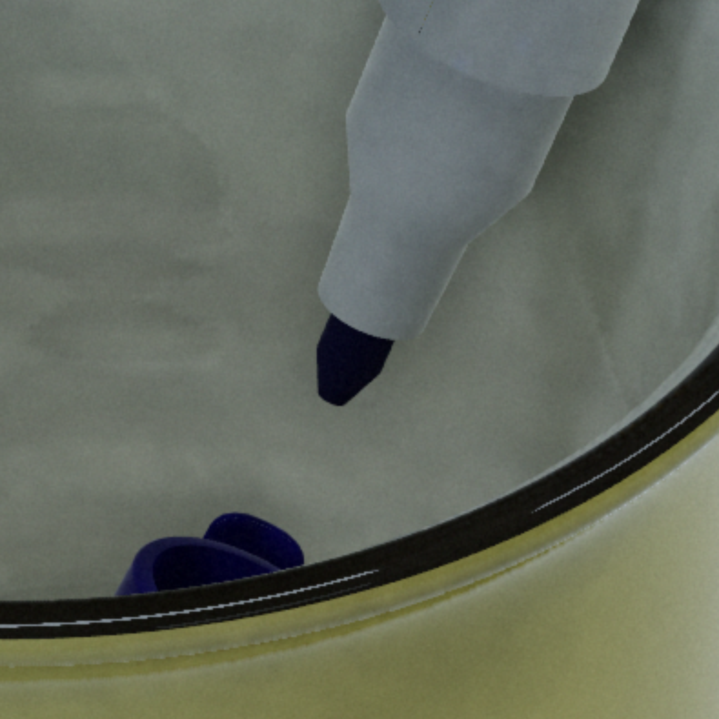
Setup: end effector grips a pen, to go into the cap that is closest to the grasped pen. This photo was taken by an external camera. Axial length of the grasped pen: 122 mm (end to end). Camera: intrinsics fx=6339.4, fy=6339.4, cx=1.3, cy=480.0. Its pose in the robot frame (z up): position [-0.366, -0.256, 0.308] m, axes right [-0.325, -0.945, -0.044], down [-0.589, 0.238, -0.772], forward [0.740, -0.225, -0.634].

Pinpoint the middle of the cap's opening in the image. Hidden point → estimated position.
(245, 609)

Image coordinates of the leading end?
(329, 403)

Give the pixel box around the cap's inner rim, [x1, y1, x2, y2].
[153, 545, 337, 674]

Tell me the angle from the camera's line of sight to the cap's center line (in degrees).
64

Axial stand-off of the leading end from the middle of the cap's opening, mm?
13.1 mm

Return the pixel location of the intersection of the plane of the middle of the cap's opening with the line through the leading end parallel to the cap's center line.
(239, 565)

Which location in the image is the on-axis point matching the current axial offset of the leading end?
(337, 445)

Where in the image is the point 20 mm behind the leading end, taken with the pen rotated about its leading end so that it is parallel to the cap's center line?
(472, 146)

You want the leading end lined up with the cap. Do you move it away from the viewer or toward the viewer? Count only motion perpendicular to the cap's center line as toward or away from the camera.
Toward

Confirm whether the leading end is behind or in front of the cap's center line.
Behind

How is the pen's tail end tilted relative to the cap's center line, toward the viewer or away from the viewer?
Toward

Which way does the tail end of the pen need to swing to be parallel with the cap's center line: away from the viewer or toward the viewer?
Away

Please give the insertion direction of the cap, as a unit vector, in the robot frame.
[0.00, 0.49, -0.87]

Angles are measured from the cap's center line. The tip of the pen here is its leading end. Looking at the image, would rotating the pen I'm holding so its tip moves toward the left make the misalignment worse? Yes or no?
No

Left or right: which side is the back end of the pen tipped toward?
Left

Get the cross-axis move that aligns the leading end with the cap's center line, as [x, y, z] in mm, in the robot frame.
[-5.1, 1.5, 0.8]

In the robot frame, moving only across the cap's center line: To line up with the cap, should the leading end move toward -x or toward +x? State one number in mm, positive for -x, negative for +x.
5.1

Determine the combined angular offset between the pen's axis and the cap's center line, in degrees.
7
